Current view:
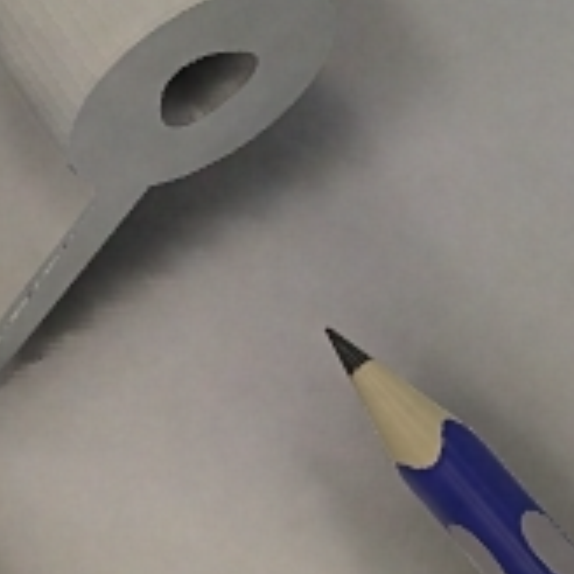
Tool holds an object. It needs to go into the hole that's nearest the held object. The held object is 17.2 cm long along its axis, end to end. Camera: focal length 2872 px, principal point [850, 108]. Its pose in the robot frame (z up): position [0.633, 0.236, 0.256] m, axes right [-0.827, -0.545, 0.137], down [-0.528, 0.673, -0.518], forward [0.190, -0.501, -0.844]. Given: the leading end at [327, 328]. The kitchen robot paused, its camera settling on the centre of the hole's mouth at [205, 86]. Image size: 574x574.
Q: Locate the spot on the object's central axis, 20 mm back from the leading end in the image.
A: [477, 502]
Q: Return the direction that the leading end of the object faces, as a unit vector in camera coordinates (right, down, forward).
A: [-0.67, -0.71, 0.24]
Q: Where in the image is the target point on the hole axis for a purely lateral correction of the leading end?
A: [339, 274]
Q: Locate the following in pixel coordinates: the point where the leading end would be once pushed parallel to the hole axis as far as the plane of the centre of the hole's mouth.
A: [197, 144]
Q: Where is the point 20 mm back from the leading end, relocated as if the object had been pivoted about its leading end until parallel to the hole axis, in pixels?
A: [455, 511]
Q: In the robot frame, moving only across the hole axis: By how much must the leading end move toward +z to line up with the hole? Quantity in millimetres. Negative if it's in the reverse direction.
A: +8.5
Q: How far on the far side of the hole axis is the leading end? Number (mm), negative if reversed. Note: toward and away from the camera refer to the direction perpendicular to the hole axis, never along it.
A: +7.9
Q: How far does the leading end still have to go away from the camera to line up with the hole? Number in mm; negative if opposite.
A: -7.9
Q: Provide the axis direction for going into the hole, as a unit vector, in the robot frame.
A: [0.94, -0.34, 0.00]
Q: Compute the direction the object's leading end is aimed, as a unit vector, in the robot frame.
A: [0.97, -0.23, 0.07]
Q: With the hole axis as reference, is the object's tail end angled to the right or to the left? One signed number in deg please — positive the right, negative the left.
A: +5.3
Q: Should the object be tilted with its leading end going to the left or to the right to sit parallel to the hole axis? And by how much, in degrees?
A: right, 5.3°
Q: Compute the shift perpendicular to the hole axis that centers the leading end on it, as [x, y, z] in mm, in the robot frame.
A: [-0.5, -1.3, 8.5]
